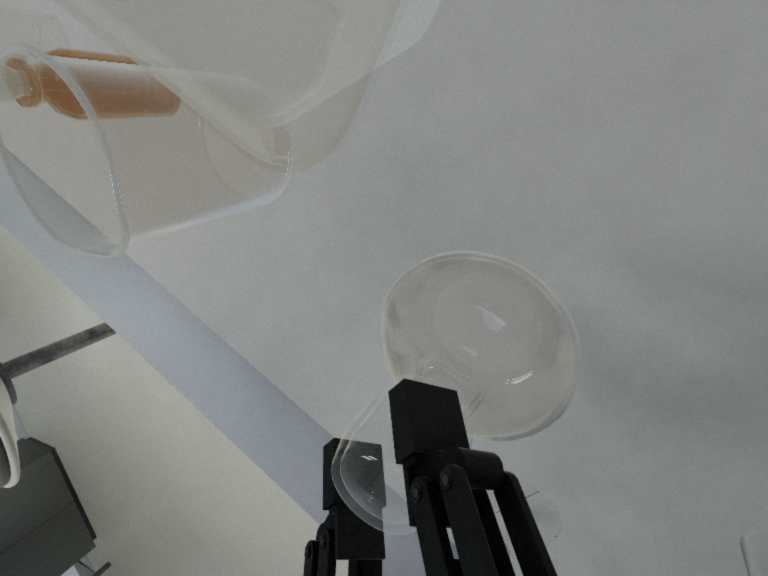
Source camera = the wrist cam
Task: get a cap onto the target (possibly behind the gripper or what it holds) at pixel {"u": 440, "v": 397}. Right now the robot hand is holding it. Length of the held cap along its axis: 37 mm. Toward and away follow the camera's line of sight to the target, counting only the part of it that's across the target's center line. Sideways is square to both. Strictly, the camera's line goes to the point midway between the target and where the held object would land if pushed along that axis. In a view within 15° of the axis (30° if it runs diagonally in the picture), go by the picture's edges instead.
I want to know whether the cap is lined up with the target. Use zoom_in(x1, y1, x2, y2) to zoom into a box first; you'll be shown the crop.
zoom_in(300, 340, 520, 560)
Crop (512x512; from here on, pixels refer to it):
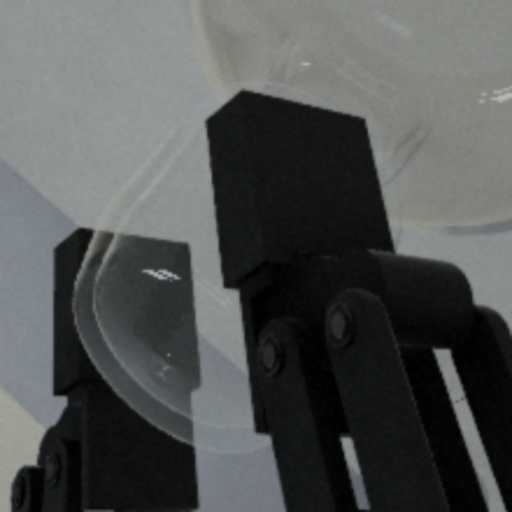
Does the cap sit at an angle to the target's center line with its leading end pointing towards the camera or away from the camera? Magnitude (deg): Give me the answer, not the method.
towards, 1 degree
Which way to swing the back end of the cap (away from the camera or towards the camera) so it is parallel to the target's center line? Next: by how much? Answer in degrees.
towards, 1 degree
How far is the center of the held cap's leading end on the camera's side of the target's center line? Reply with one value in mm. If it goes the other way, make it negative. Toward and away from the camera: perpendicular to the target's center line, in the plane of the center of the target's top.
2.1
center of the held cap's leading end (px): (291, 177)
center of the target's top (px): (328, 132)
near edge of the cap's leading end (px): (340, 101)
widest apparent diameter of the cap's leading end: 241 px
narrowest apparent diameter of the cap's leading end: 167 px
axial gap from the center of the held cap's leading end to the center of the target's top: 15.0 mm
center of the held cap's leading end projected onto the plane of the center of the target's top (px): (328, 120)
